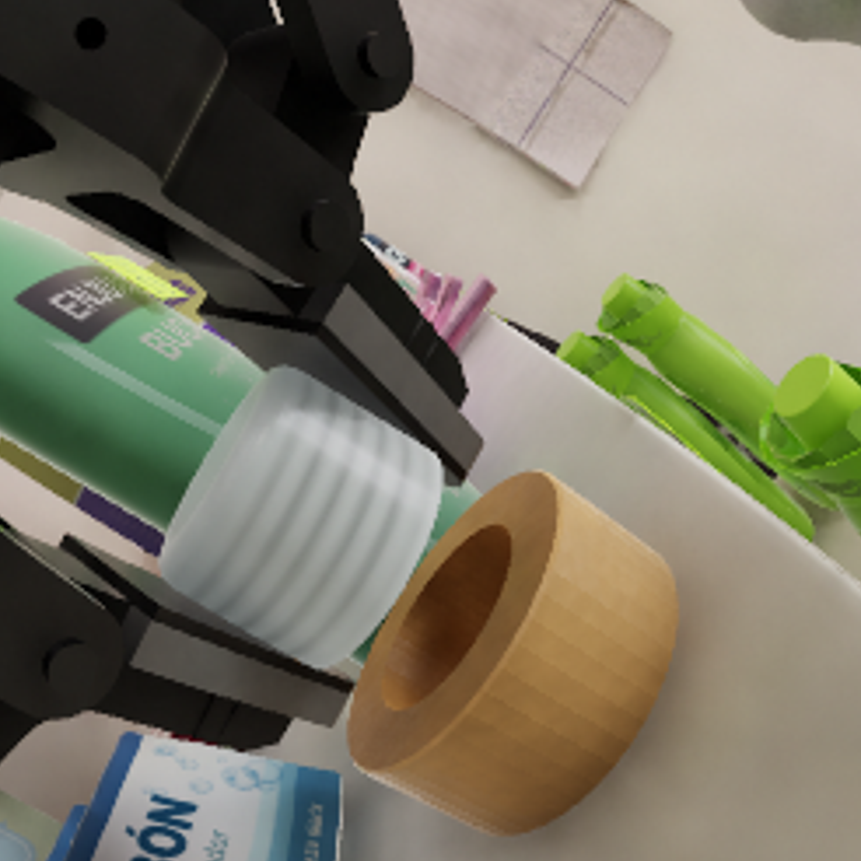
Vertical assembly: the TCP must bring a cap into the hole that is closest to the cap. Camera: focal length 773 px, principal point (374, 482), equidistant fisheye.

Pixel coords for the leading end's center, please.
(369, 558)
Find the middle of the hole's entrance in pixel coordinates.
(443, 614)
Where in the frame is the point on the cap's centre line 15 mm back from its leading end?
(264, 497)
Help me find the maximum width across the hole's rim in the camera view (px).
215
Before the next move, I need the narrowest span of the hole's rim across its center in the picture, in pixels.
73
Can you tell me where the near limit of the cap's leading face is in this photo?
(409, 582)
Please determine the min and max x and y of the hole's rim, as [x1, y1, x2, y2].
[382, 524, 512, 709]
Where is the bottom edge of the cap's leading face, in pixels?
(307, 664)
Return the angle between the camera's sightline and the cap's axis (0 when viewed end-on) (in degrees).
71
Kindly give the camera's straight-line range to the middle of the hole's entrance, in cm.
11.3 cm
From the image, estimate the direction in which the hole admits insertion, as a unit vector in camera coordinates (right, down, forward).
[0.82, 0.55, 0.17]
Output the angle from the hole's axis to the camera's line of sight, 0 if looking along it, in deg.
70
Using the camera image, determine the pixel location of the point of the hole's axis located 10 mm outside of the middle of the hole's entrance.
(387, 579)
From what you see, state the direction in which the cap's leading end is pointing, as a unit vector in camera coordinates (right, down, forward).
[0.82, 0.50, 0.28]
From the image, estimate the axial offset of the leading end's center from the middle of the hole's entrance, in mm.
17
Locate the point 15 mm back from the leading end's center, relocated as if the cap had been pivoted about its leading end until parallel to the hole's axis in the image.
(266, 491)
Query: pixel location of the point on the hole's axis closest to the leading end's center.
(346, 553)
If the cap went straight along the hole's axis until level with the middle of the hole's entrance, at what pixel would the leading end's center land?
(478, 627)
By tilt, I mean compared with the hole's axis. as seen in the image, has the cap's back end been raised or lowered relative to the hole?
it's been lowered.
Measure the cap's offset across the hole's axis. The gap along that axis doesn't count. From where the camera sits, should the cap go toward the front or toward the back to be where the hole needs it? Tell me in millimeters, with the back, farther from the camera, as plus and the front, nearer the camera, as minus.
+14 mm
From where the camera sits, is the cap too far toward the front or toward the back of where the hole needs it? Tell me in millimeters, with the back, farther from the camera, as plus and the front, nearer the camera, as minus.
-14 mm
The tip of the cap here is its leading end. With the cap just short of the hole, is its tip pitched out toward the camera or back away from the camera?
Back away from the camera
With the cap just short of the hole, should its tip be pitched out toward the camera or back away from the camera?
Out toward the camera
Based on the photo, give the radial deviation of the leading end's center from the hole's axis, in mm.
14
